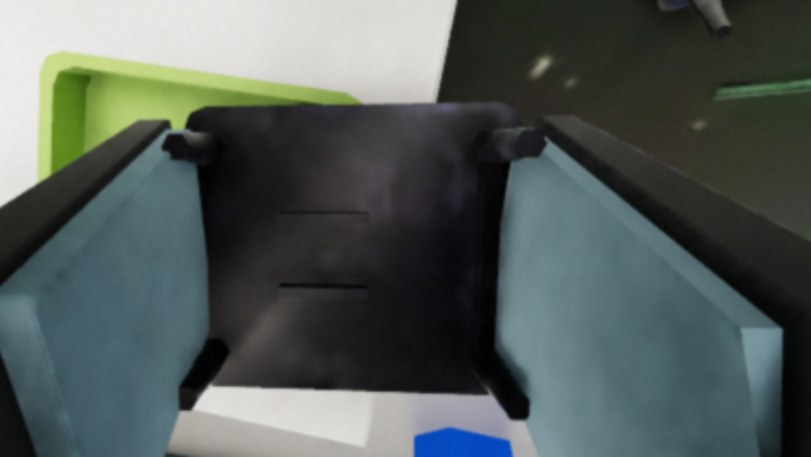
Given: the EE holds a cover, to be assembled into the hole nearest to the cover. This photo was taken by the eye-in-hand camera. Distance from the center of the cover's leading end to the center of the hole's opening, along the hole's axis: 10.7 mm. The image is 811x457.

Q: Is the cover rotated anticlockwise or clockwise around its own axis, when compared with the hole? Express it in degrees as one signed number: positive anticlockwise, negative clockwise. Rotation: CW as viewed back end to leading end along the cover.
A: 9.4
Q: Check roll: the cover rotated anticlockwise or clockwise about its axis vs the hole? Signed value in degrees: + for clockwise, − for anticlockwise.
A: -9.4
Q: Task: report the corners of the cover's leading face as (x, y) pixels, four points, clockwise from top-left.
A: (186, 109), (515, 102), (502, 387), (196, 378)
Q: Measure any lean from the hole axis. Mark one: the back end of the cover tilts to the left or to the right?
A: right
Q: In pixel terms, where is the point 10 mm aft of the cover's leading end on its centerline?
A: (346, 263)
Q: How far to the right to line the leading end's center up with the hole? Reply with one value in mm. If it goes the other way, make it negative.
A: -27
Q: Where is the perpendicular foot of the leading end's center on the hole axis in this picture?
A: (160, 234)
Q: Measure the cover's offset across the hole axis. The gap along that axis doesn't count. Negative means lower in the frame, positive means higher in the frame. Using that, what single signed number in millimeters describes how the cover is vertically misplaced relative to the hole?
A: -1 mm
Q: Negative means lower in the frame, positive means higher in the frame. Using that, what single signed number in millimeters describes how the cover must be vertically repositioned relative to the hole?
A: +1 mm
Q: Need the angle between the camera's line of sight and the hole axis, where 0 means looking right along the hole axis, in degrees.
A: 23.2
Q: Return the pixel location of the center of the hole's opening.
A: (185, 219)
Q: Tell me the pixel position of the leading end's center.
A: (345, 249)
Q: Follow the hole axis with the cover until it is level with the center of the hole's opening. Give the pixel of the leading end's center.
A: (348, 232)
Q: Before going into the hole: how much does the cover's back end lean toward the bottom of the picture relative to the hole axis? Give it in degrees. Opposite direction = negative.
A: -5.2
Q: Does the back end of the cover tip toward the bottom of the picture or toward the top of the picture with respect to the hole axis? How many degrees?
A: 5.2 degrees up
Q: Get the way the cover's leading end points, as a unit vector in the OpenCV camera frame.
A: [0.10, -0.14, 0.99]
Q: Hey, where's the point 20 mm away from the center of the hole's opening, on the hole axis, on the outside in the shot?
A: (132, 250)
